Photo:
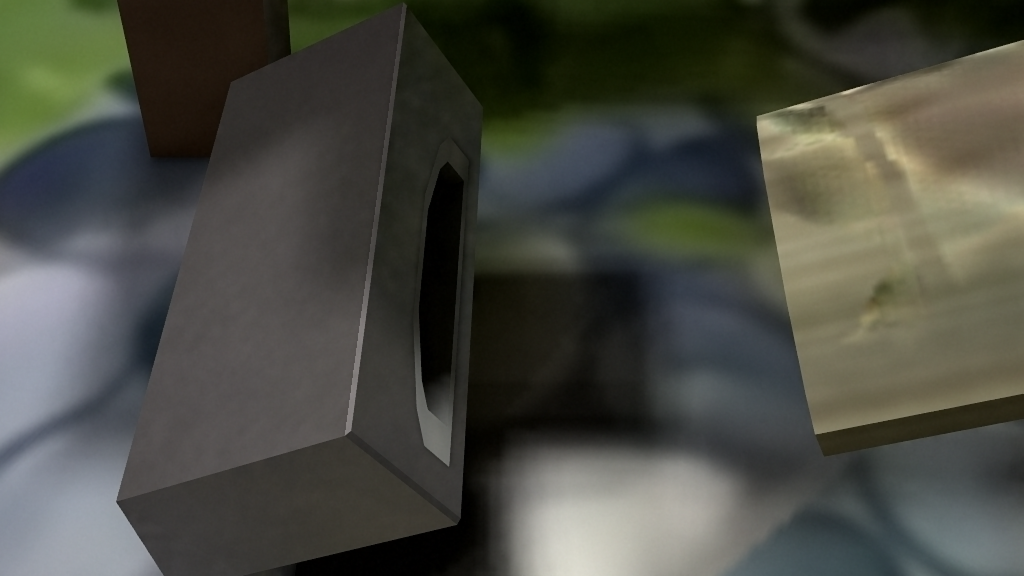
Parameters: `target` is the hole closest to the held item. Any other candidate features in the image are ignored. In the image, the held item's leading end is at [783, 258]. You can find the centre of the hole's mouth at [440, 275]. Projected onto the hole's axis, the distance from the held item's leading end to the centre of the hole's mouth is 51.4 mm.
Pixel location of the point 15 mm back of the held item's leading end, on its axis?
[921, 224]

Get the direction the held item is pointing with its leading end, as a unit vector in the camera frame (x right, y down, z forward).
[-0.92, 0.24, 0.32]

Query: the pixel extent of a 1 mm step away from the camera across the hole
3.0

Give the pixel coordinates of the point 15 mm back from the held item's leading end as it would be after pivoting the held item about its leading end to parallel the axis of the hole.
[918, 217]

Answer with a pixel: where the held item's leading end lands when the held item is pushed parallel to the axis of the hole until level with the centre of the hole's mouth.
[401, 375]

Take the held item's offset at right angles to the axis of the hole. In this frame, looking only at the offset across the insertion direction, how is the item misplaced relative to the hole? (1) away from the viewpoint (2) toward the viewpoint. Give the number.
2

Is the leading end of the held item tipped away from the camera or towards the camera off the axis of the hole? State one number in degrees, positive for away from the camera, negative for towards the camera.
-4.3

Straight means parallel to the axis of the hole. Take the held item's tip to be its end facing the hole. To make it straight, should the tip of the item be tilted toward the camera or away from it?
The tip should be tilted 4.3° away from the camera.
